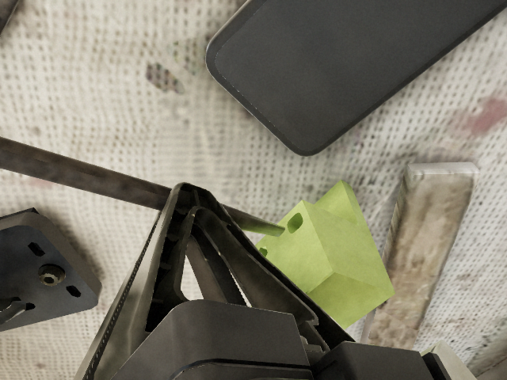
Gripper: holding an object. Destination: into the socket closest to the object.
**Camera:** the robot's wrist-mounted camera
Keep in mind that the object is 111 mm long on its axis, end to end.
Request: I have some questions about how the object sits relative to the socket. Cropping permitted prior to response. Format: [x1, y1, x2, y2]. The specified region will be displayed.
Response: [220, 170, 330, 280]
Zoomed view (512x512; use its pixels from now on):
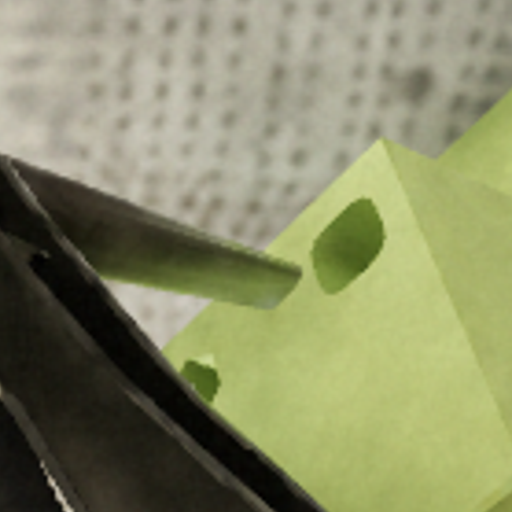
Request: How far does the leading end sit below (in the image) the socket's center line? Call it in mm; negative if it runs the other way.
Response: 5.5
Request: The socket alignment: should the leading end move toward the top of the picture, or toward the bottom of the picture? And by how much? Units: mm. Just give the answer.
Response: 5.5 mm up
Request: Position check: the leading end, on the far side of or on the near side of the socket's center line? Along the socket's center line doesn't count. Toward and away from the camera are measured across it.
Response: Far side
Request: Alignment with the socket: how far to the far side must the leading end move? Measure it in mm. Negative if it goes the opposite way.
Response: -2.9
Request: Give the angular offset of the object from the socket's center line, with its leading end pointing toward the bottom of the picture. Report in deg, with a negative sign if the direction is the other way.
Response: -4
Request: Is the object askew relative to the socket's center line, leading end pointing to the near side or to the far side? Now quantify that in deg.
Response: 0 deg
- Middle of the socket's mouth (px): (347, 245)
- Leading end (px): (284, 288)
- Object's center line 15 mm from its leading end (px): (149, 250)
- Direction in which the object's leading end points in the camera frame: [0.79, 0.27, 0.55]
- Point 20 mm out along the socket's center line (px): (175, 173)
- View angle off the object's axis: 51 deg
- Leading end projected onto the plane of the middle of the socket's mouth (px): (304, 296)
